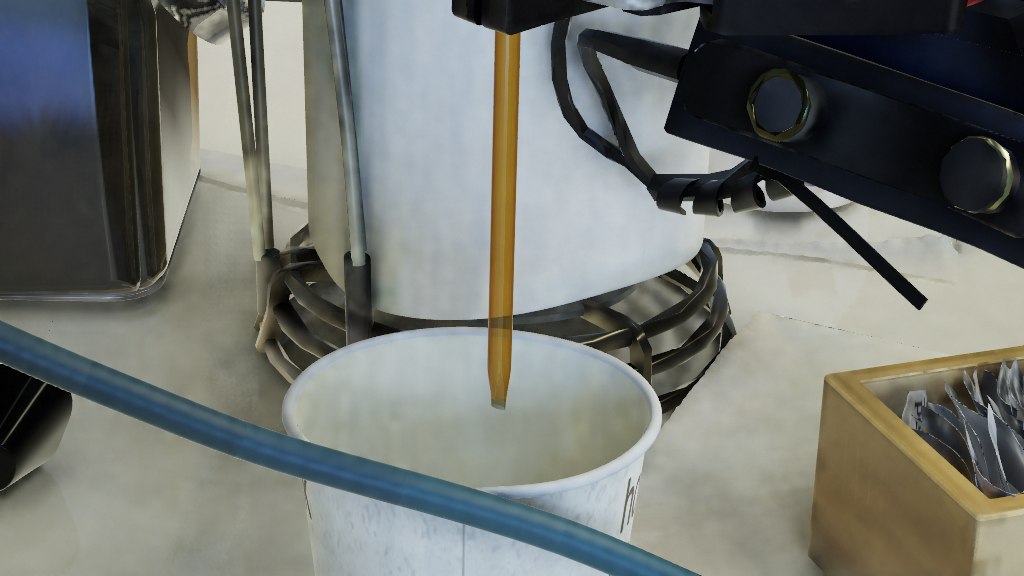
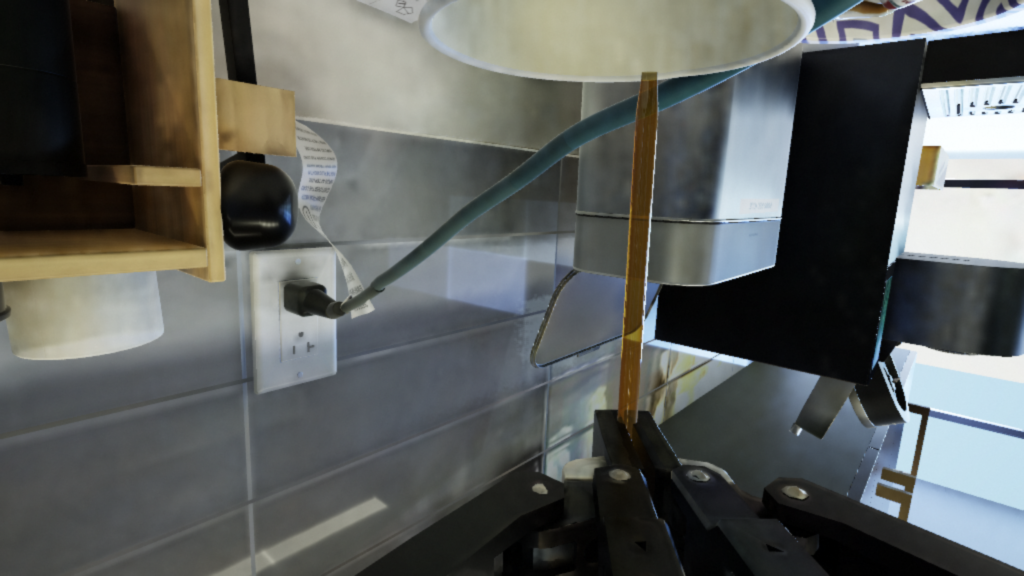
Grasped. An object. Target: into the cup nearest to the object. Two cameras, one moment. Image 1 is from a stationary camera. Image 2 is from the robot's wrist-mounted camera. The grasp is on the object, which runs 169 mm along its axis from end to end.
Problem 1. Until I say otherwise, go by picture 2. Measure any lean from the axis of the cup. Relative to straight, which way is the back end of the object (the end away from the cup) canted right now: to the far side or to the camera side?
Far side
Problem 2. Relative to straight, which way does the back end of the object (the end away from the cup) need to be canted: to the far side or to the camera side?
Camera side
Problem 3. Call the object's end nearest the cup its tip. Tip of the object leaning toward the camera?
Yes
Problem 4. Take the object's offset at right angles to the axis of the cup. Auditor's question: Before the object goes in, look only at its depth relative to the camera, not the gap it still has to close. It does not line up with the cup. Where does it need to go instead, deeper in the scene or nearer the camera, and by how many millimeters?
Nearer the camera, 6.2 mm
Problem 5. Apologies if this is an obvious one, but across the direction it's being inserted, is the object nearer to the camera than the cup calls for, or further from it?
further
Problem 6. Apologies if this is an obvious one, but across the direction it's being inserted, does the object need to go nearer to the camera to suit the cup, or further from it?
nearer
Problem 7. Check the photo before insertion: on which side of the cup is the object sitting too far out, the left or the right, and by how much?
The right, 11.5 mm
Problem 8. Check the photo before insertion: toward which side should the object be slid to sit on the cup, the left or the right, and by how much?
The left, 11.5 mm
